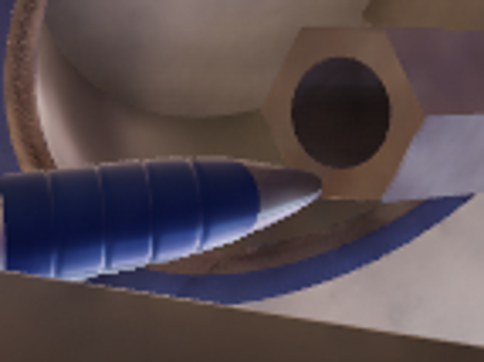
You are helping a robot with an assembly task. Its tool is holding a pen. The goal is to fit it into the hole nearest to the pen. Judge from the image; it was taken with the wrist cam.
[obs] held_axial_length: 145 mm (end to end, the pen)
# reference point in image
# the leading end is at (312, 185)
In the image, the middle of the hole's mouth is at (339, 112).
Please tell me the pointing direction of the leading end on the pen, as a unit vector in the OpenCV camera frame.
[0.72, -0.05, 0.69]
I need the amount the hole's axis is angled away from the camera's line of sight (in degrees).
34
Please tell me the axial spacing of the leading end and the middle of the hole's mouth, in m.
0.003
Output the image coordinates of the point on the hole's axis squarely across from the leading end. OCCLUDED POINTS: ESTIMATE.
(325, 113)
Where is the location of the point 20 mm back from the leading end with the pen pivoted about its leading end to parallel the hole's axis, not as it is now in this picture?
(200, 194)
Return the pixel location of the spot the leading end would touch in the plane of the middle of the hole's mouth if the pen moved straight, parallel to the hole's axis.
(326, 184)
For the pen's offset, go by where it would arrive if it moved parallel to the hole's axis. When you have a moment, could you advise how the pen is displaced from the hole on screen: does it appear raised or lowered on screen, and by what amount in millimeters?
Lowered, 8 mm
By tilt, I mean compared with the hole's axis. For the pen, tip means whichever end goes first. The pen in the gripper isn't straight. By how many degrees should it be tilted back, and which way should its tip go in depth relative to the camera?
4°, tip away from the camera
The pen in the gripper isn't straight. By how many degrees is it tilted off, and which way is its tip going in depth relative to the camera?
4°, tip toward the camera
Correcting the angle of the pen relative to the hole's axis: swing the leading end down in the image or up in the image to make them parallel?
Down
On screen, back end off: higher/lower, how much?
Lower, 3°
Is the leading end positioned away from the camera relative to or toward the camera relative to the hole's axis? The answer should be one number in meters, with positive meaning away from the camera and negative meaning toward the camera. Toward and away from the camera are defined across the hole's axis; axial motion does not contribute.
0.002
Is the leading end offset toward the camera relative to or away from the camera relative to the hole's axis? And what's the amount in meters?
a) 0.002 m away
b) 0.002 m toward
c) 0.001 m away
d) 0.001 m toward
a
